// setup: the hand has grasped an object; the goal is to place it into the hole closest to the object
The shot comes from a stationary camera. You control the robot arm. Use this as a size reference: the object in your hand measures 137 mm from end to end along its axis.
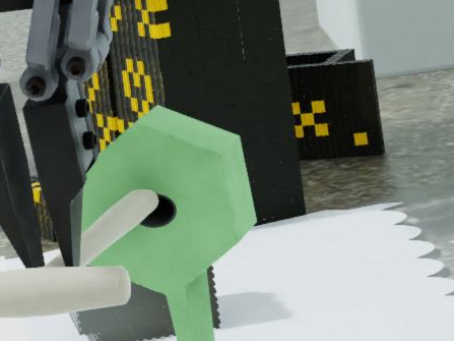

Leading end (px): (145, 197)
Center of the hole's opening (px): (153, 210)
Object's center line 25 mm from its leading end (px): (126, 214)
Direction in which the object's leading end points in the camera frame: [0.23, -0.20, 0.95]
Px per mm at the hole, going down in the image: 3.0
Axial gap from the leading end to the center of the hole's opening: 6.1 mm
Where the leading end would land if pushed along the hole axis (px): (150, 193)

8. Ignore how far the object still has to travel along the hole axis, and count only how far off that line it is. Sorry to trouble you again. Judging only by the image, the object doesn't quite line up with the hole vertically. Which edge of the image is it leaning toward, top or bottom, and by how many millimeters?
Top, 5.6 mm

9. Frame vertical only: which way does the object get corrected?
Toward the bottom

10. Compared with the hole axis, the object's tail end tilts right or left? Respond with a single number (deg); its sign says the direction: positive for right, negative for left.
0

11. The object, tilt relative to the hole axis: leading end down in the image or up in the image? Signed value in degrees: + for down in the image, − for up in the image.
1

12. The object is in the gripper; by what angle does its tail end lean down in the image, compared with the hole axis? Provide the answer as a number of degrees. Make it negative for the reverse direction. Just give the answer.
-1
